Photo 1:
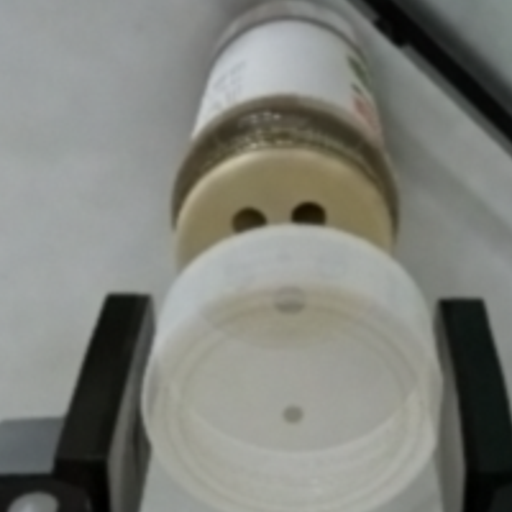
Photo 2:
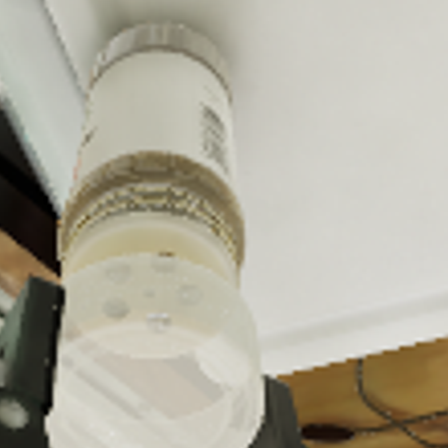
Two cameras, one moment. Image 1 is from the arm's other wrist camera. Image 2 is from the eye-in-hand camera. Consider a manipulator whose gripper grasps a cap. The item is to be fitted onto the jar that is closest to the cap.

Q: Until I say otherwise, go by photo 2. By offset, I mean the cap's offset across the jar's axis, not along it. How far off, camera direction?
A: 5 mm too close to the camera.

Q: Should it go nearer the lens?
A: No

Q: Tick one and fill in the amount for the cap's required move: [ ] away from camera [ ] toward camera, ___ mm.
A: Away from camera, 5 mm
